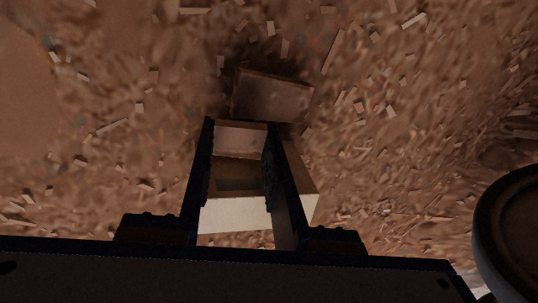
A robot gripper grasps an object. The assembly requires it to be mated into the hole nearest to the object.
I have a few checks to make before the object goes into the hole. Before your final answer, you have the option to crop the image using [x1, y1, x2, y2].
[150, 100, 290, 240]
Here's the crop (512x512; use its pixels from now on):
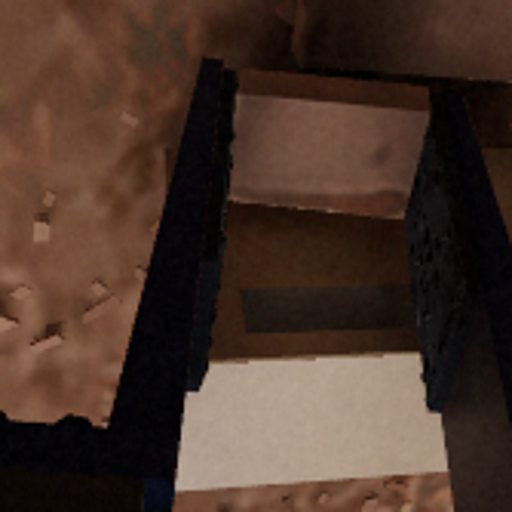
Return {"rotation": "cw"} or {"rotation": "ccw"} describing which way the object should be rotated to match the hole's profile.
{"rotation": "ccw"}
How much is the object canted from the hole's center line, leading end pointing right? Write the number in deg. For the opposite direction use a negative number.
0
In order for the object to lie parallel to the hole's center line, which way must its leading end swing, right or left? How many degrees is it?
0 degrees
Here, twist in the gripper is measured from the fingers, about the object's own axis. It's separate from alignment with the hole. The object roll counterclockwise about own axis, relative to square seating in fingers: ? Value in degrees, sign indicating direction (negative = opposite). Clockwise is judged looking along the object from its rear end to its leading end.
-2
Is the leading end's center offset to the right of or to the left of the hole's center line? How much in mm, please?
Left, 8 mm
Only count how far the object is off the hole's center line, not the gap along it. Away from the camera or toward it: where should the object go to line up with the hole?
Toward it
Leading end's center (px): (314, 199)
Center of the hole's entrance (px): (345, 307)
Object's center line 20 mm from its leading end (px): (325, 107)
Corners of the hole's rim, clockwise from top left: (240, 288), (436, 283), (450, 326), (245, 334)
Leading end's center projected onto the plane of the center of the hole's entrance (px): (306, 275)
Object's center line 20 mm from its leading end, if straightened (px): (324, 104)
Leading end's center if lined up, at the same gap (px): (355, 230)
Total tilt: 2 degrees
